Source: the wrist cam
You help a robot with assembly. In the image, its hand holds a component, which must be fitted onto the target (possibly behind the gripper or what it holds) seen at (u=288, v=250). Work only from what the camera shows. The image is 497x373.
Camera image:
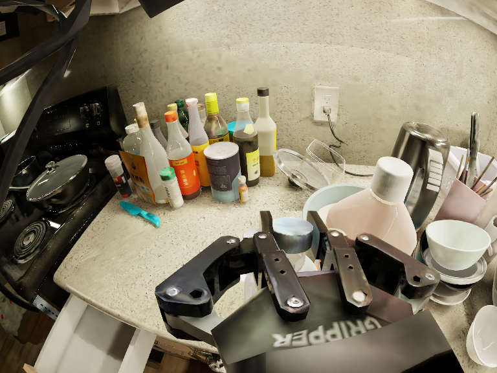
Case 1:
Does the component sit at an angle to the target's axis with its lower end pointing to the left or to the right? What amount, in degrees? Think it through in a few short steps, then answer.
Lower end at (289, 242)
10 mm back along its center line: (290, 230)
If it were straight, that would be at (290, 233)
The difference has a component of 0.0 px to the right
At about 1.42 px/mm, that's 0.0 / 1.42 = 0.0 mm
Its top leans asin(0.0 / 10) = 0° that way
So: 0°
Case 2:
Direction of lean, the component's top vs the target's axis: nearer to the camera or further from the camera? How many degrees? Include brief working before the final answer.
Lower end at (289, 242)
10 mm back along its center line: (290, 230)
If it were straight, that would be at (290, 233)
The difference has a component of 4.2 px further from the camera
At about 1.07 px/mm, that's 4.2 / 1.07 = 3.9 mm
Its top leans asin(3.9 / 10) = 23° that way, so its lower end points nearer to the camera
So: 23° further
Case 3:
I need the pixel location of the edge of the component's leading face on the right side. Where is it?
(311, 244)
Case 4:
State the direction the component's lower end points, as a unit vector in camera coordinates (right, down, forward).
[-0.02, 0.97, 0.24]
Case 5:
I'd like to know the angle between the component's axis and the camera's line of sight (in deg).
62
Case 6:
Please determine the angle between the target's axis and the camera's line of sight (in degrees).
36
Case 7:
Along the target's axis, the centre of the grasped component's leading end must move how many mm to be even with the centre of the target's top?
6.8 mm
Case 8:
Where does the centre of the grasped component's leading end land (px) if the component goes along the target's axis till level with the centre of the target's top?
(288, 248)
